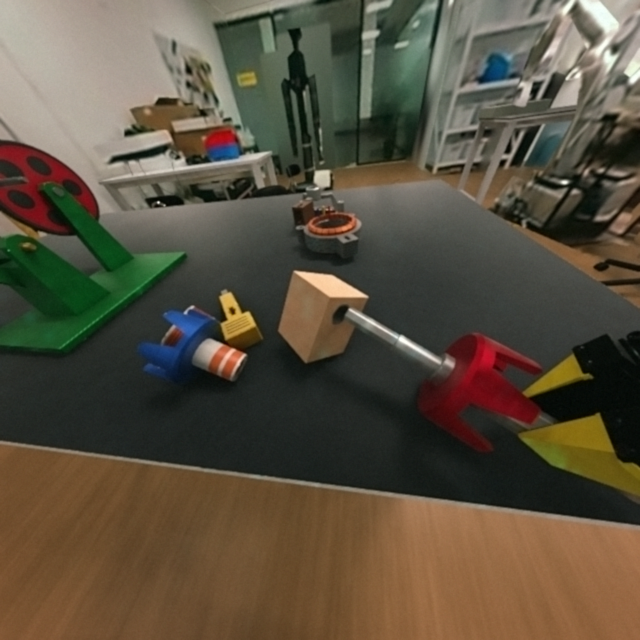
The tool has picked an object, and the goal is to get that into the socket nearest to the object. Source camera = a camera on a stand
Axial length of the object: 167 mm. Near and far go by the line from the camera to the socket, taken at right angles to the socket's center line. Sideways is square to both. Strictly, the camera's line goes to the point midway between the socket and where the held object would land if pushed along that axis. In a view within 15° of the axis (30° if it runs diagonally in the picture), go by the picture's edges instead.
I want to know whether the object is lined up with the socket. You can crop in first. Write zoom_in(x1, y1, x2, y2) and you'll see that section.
zoom_in(300, 260, 400, 360)
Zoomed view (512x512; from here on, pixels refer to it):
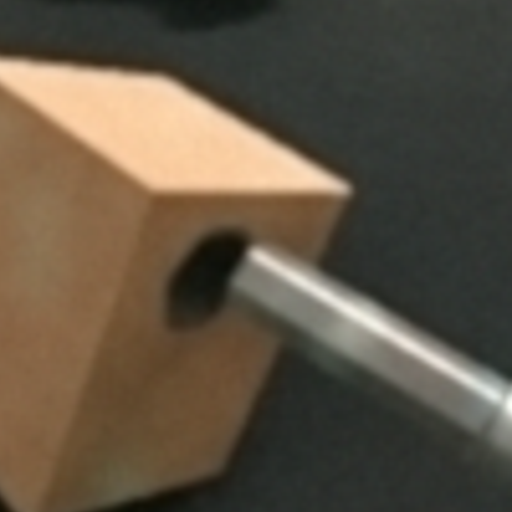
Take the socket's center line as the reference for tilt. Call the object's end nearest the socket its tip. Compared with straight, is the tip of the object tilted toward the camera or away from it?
The tip is tilted 20° toward the camera.
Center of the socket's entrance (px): (208, 279)
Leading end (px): (241, 272)
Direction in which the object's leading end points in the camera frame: [-0.80, -0.52, 0.31]
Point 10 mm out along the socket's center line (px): (256, 315)
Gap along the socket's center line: 4.4 mm
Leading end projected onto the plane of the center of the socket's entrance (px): (220, 257)
